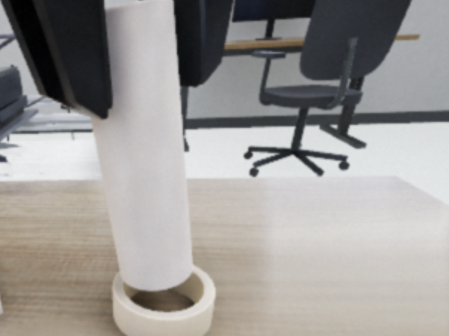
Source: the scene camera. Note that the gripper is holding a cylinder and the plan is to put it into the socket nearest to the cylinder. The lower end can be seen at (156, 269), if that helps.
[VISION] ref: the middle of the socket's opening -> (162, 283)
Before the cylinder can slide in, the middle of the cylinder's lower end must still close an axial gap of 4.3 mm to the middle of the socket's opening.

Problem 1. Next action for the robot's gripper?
Tilt the cylinder's upper end 8 degrees right, pivoting on its lower end. Shift the cylinder 3 mm right and 4 mm to the near side. Then guide it straight in.
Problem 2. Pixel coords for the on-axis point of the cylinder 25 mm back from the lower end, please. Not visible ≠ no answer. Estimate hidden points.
(148, 214)
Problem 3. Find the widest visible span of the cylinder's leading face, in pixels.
72 px
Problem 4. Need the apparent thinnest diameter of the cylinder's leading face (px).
39 px
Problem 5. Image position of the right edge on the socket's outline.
(205, 286)
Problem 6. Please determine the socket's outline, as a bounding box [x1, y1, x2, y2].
[122, 261, 204, 311]
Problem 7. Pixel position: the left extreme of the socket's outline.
(122, 281)
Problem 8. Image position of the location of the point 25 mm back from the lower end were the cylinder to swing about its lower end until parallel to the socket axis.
(158, 214)
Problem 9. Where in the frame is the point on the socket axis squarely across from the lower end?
(163, 275)
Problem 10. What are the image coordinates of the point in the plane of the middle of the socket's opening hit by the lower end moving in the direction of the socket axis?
(155, 277)
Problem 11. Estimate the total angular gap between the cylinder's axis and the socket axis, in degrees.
8 degrees
